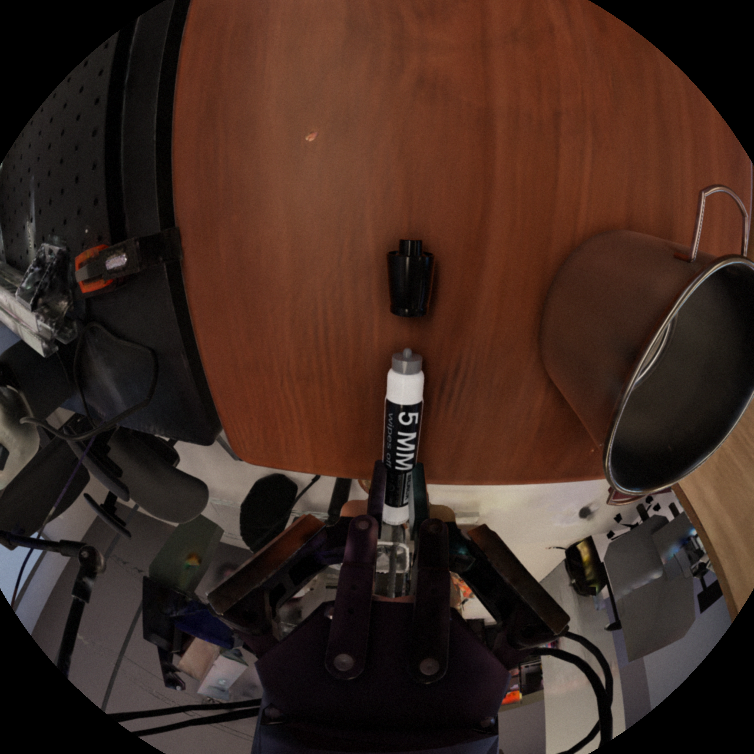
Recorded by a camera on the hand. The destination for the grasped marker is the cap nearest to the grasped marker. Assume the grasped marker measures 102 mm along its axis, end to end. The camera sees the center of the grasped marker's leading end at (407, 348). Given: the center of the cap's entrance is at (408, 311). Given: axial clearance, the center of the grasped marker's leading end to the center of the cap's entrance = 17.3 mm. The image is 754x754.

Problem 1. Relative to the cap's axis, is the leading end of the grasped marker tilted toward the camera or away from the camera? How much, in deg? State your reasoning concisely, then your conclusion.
Leading end at (407, 348)
50 mm back along its center line: (400, 445)
If it were straight, that would be at (403, 435)
The difference has a component of 10.7 px toward the camera
At about 1.34 px/mm, that's 10.7 / 1.34 = 8.0 mm
Its back end leans asin(8.0 / 50) = 9° that way, so its leading end points away from the camera
So: 9° away
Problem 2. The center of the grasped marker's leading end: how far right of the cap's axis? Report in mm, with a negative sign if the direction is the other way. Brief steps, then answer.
Leading end at (407, 348), cap at (408, 311)
Gap along the axis ≈ 17.3 mm
Pushed straight in, it lands at (409, 309)
Its miss has a component of 0.3 px right
Scale that way ≈ 2.5 px/mm
Offset = 0.3 / 2.5 = 0.1 mm
So: 0.1
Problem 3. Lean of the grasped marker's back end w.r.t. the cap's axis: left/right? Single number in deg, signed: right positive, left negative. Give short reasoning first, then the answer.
Leading end at (407, 348)
50 mm back along its center line: (400, 445)
If it were straight, that would be at (403, 435)
The difference has a component of 1.5 px left
At about 1.97 px/mm, that's 1.5 / 1.97 = 0.8 mm
Its back end leans asin(0.8 / 50) = 1° that way, so its leading end points right
So: -1
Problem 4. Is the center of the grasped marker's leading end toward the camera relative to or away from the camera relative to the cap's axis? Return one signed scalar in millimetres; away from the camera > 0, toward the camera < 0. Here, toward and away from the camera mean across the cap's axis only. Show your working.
Leading end at (407, 348), cap at (408, 311)
Gap along the axis ≈ 17.3 mm
Pushed straight in, it lands at (409, 309)
Its miss has a component of 1.7 px away from the camera
Scale that way ≈ 0.79 px/mm
Offset = 1.7 / 0.79 = 2.2 mm
So: 2.2
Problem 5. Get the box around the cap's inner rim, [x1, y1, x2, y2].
[391, 305, 426, 317]
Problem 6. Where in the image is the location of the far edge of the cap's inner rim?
(409, 305)
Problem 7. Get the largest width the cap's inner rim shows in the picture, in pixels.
35
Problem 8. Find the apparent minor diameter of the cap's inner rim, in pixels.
11
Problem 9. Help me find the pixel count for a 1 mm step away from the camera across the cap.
0.8
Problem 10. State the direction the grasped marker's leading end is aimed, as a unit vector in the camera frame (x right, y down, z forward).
[0.02, -0.92, -0.38]
